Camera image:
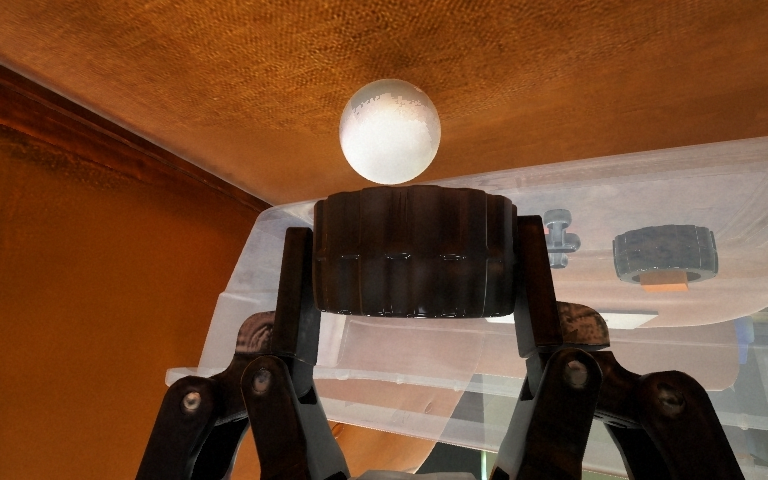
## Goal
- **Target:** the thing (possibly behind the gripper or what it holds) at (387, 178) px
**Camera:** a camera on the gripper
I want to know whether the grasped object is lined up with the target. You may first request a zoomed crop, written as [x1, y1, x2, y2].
[240, 50, 540, 350]
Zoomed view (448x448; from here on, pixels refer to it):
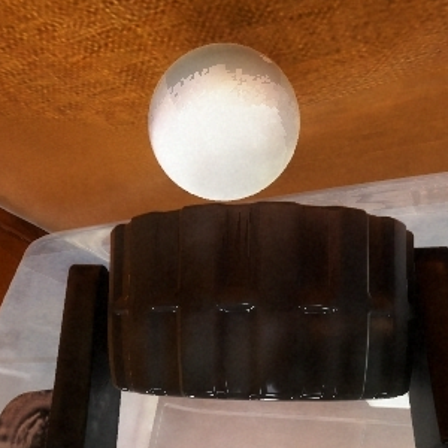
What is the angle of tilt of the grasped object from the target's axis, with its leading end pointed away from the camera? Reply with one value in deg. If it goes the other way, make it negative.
-10
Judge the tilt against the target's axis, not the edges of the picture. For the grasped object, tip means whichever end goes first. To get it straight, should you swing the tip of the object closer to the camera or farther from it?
farther
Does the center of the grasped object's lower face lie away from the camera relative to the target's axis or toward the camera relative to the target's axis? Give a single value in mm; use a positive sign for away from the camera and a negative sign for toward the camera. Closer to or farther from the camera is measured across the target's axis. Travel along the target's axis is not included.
-9.1
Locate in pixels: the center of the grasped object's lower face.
[258, 238]
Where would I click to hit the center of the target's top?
[220, 191]
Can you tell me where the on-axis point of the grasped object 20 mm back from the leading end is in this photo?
[258, 334]
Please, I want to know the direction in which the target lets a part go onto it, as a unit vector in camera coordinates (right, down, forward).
[0.04, -0.95, 0.30]
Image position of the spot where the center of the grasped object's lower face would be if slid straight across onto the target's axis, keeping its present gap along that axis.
[218, 252]
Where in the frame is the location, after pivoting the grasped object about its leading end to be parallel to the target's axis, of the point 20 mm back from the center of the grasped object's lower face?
[257, 331]
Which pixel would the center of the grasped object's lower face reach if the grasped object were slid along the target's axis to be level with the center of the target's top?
[259, 173]
